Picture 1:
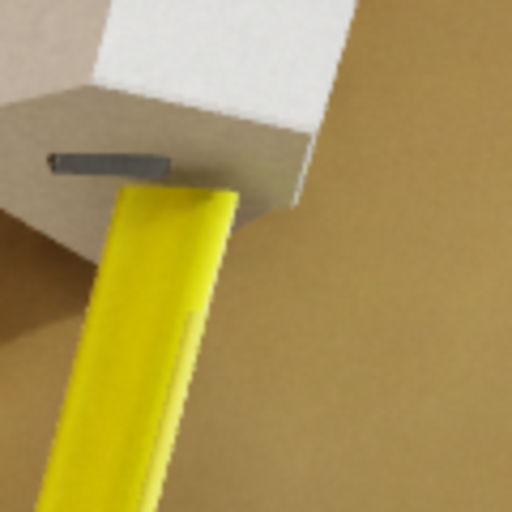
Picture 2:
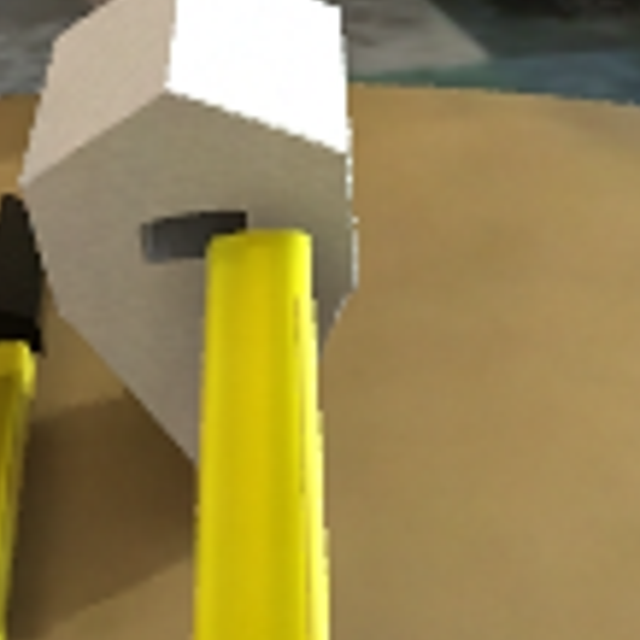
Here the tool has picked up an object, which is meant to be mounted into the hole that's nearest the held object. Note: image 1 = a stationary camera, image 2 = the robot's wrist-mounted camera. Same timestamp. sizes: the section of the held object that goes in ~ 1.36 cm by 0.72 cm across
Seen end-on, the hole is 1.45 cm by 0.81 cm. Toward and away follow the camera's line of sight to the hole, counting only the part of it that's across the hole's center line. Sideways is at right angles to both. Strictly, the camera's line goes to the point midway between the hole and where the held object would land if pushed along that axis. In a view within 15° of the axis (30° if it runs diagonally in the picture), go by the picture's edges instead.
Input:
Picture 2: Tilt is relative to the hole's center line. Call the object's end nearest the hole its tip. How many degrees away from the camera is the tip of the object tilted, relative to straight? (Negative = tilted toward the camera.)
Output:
-3°
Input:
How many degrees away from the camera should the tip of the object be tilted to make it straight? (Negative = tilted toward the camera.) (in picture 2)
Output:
3°
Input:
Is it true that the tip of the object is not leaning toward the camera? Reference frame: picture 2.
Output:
No
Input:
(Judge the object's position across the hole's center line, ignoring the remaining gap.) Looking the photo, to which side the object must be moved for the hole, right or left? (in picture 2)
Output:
Left
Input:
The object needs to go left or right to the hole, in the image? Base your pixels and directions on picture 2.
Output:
Left
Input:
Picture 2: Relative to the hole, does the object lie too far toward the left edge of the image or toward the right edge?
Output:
It lies too far toward the right edge.
